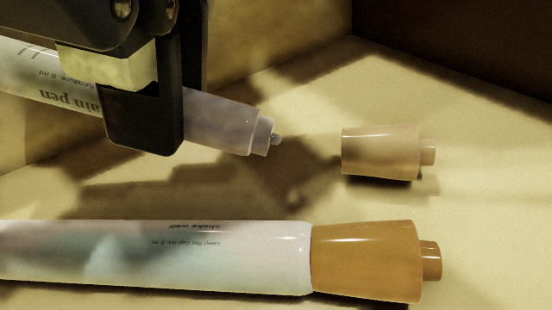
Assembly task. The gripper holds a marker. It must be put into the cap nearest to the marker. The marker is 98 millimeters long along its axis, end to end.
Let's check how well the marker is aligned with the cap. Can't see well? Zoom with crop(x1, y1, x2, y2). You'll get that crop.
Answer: crop(170, 0, 390, 220)
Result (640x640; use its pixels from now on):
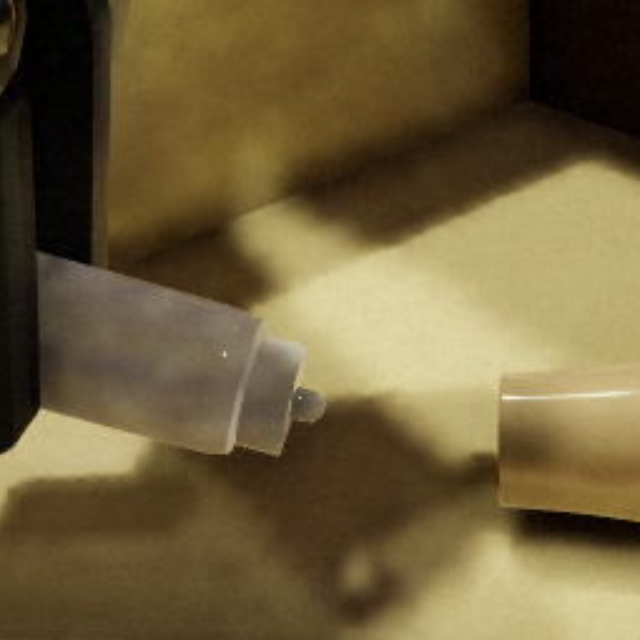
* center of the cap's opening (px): (501, 440)
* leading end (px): (324, 410)
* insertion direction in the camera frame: [0.97, 0.01, -0.24]
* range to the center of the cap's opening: 11.1 cm
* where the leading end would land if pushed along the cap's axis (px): (499, 410)
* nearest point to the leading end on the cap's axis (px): (334, 438)
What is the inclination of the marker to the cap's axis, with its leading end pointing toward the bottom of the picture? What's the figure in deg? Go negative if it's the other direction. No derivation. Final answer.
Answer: 15
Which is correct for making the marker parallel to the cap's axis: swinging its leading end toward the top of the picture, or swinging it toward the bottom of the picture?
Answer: up
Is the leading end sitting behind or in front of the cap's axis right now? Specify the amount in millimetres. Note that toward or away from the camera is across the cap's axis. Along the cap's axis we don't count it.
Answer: Hard to tell from this view: probably between 18.0 mm in front and 2.0 mm behind. I'd look again from closer, or from another side.
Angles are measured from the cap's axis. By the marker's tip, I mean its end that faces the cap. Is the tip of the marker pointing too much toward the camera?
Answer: No
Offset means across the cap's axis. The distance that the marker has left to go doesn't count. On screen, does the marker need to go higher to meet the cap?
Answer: No
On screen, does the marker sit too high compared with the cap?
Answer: Yes
